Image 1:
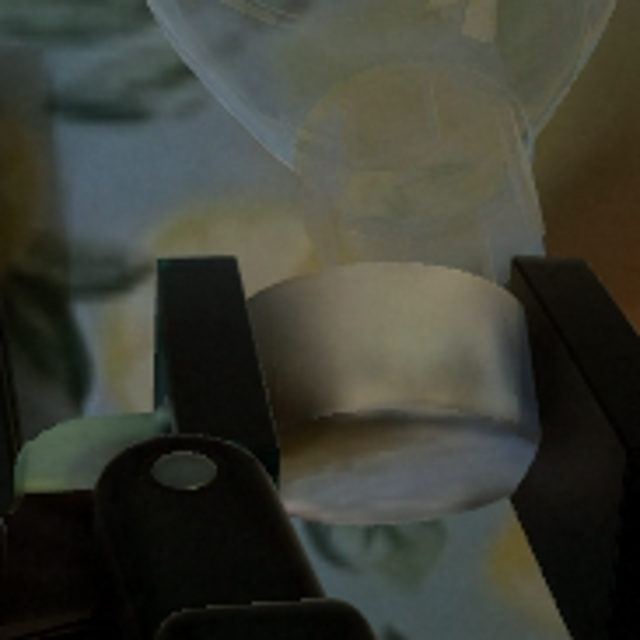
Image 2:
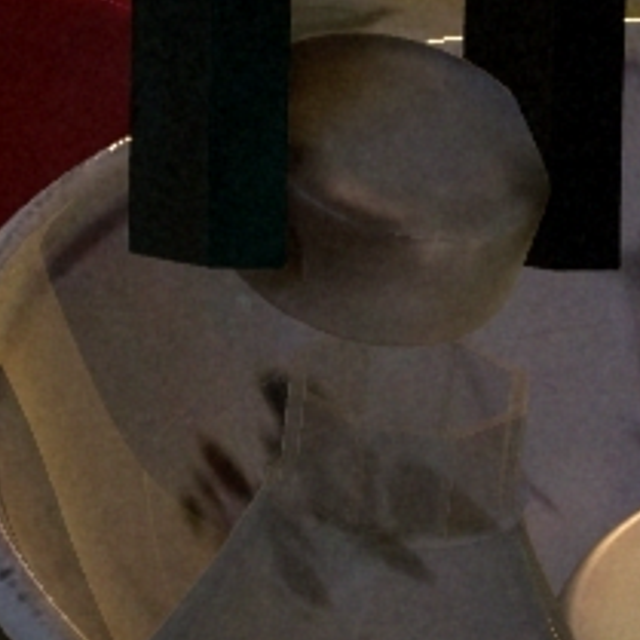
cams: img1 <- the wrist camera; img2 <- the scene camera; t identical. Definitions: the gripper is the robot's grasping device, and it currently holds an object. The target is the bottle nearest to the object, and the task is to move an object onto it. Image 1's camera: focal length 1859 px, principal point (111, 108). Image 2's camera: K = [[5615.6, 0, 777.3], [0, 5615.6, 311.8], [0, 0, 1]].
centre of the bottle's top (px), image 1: (423, 229)
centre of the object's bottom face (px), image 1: (371, 327)
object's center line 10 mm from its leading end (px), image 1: (380, 431)
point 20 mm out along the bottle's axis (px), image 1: (444, 384)
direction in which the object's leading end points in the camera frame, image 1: [-0.01, -0.85, 0.53]
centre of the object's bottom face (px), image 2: (360, 245)
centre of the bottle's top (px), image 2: (409, 380)
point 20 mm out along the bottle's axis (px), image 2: (433, 180)
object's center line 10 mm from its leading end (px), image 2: (388, 162)
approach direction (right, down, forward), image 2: [-0.13, 0.90, 0.41]
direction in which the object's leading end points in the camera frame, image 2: [-0.30, 0.72, 0.63]
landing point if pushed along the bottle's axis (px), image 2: (344, 383)
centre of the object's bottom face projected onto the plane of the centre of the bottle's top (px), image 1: (360, 224)
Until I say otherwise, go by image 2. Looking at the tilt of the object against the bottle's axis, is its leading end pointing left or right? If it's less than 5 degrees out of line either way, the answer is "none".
left
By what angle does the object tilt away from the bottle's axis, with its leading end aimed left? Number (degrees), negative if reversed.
10
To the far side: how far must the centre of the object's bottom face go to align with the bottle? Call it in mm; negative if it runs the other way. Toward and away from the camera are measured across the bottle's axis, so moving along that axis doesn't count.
2.1
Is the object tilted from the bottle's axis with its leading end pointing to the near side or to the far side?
far side
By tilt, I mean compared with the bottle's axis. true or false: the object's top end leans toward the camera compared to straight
true
